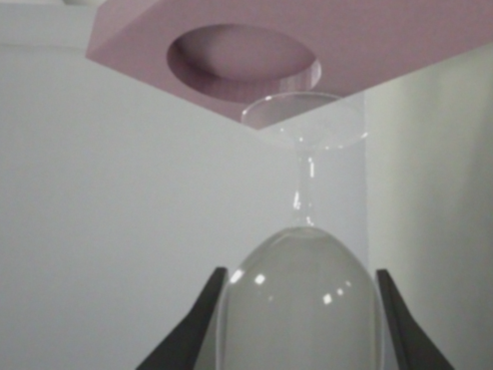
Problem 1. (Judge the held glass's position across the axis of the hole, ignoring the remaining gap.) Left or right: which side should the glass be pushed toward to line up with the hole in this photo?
left
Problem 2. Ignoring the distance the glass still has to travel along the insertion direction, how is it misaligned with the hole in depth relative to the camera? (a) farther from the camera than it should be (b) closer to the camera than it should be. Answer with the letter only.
a
